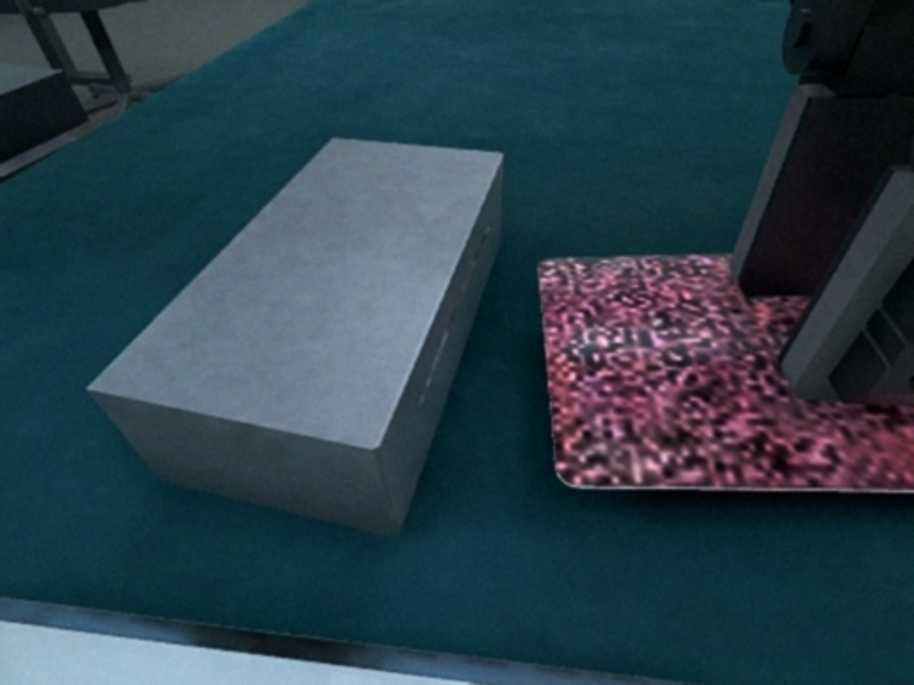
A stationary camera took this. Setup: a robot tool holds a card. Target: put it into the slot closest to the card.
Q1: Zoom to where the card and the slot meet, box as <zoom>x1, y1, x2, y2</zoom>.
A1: <zoom>270, 155, 800, 685</zoom>
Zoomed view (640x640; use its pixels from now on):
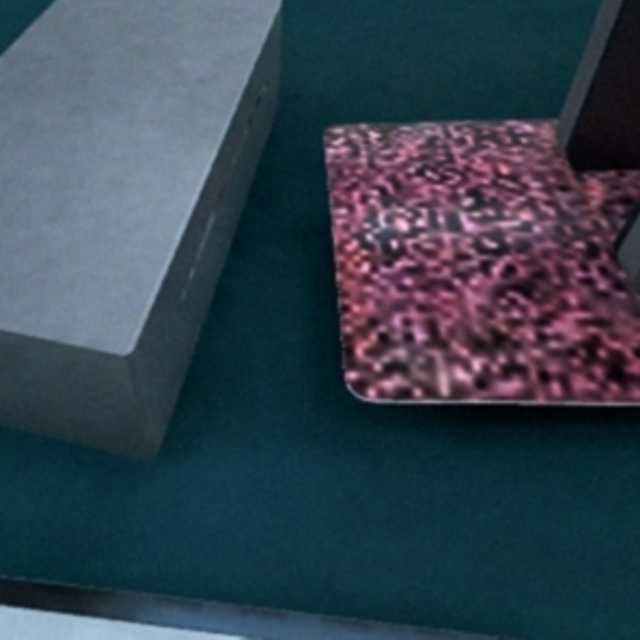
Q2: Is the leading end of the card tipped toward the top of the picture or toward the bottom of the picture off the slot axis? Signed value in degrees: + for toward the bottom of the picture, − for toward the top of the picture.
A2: +10
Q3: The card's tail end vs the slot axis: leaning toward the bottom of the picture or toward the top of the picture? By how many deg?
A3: Up, 10°
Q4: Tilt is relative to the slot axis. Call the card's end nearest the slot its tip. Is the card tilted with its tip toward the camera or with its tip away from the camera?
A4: It's tilted 6° with its tip toward the camera.
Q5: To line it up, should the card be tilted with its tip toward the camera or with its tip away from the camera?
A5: Tilt it 6° with its tip away from the camera.
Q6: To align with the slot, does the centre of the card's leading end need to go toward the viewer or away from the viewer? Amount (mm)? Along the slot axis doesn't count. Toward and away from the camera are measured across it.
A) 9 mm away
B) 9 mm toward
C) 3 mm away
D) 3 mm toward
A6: C
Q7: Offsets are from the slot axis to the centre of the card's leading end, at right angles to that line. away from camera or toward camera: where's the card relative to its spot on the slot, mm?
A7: toward camera, 3 mm
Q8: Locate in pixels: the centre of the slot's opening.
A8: (231, 169)
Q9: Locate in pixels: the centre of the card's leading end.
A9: (332, 230)
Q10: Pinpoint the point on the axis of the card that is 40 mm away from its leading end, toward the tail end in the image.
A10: (605, 227)
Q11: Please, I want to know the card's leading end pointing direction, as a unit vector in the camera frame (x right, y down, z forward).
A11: [-1.00, 0.01, 0.09]
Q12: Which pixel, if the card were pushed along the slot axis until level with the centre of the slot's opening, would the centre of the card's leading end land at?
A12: (220, 212)
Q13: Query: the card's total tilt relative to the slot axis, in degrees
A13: 12°
